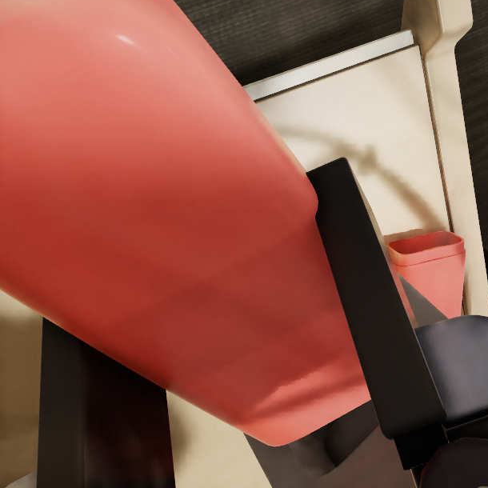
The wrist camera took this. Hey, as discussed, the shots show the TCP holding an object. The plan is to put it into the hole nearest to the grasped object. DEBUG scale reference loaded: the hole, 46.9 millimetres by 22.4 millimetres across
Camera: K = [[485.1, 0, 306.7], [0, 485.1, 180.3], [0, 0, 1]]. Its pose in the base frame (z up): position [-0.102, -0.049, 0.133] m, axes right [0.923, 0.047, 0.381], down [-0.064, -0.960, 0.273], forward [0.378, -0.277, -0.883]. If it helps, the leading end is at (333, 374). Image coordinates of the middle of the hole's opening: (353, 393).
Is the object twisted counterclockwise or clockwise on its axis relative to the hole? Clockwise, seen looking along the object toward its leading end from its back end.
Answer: clockwise
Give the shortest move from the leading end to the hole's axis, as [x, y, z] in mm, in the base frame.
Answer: [-2.5, -0.6, -3.9]
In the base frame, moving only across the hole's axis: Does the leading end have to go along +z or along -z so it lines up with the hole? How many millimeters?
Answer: -z, 3.9 mm
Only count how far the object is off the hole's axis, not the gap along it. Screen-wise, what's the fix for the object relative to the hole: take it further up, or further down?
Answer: Take it further up on the screen.
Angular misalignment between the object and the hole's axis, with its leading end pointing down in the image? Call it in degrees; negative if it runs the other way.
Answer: +2
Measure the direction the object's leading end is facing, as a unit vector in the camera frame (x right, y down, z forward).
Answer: [0.38, 0.60, 0.70]
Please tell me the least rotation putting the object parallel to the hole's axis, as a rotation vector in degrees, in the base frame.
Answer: [0, -1, 4]
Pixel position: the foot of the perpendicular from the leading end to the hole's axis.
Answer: (317, 369)
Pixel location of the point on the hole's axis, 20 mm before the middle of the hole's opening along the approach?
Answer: (324, 373)
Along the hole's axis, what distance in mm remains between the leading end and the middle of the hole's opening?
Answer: 24.0 mm
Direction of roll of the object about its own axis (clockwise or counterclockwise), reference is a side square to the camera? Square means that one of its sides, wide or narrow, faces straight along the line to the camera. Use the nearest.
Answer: clockwise
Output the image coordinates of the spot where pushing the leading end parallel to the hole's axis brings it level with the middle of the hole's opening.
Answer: (368, 398)
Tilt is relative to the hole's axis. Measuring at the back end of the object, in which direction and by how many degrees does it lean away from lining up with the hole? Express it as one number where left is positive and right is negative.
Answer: -4°
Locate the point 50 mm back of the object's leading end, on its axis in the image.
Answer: (233, 282)
